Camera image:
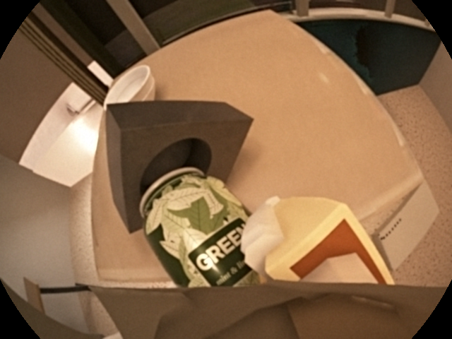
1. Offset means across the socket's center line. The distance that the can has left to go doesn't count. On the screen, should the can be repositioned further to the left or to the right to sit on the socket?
It should be repositioned further to the right.
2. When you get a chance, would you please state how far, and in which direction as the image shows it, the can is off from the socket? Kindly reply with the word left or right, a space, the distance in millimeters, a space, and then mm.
left 13.2 mm
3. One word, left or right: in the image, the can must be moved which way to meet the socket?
right
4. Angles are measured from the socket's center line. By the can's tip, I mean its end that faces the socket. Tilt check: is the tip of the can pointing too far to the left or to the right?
right
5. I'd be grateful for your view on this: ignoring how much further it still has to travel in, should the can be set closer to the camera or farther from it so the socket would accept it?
farther
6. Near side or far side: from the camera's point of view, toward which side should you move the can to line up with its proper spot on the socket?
Far side
